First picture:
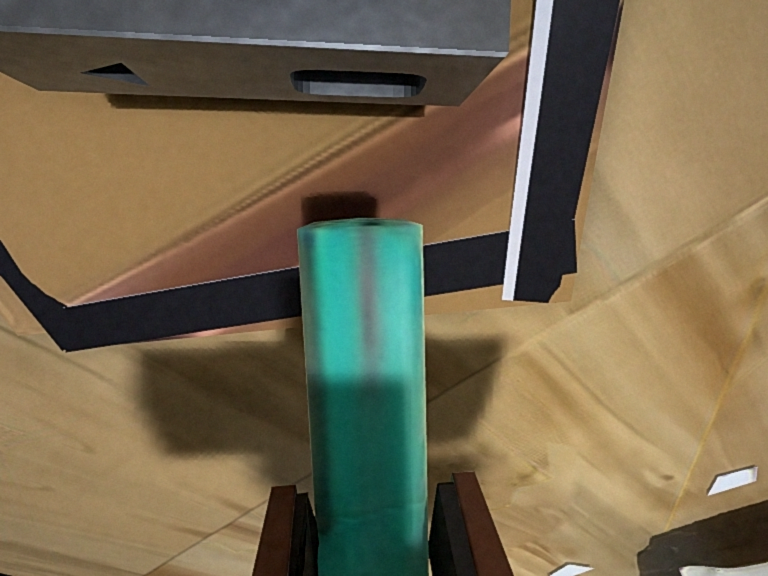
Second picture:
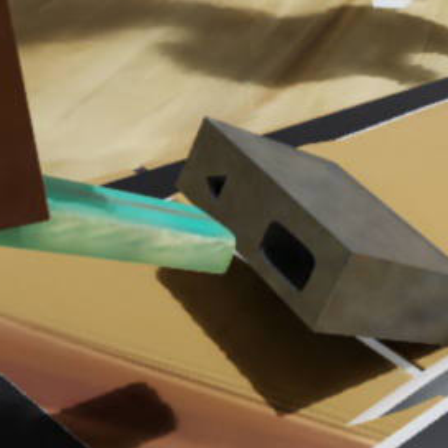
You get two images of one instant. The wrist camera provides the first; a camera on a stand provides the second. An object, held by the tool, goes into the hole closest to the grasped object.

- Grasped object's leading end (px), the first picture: [360, 217]
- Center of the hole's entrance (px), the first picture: [358, 84]
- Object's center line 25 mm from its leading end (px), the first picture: [365, 349]
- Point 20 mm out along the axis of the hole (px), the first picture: [359, 199]
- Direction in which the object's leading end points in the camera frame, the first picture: [-0.03, -0.99, -0.15]
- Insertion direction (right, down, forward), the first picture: [0.00, -0.99, -0.12]
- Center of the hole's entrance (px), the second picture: [286, 256]
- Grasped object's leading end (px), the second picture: [211, 240]
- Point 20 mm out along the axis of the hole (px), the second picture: [222, 243]
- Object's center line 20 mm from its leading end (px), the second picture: [134, 227]
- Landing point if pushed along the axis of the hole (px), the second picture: [287, 255]
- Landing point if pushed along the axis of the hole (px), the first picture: [359, 84]

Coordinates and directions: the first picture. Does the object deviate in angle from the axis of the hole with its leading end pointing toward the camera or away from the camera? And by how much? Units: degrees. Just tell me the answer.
Toward, 1°

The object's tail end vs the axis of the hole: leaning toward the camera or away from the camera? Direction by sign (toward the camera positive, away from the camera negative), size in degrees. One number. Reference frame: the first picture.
-1

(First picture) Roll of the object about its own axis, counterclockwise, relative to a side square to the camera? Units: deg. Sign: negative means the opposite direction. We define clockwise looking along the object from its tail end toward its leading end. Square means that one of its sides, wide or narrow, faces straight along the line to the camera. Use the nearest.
3

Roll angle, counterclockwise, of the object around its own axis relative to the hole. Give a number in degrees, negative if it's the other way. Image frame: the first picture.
6

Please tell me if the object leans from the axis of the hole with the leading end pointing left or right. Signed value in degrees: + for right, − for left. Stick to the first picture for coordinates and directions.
-2

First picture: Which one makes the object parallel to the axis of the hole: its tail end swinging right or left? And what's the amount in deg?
Left, 2°

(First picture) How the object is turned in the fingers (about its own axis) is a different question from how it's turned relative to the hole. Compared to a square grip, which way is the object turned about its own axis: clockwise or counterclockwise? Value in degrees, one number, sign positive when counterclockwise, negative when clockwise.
5

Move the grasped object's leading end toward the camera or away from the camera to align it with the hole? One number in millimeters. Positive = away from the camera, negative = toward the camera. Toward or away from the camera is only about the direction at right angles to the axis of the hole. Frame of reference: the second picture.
0.3
